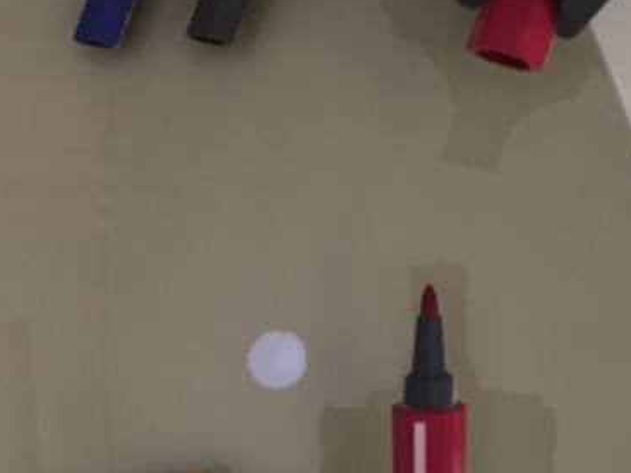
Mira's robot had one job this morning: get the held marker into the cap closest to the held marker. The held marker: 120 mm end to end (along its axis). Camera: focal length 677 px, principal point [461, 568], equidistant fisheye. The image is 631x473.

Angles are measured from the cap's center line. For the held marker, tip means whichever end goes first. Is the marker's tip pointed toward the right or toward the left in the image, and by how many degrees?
Toward the left, 16°
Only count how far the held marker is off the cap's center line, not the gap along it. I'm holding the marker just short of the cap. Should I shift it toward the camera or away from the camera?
I should shift it away from the camera.
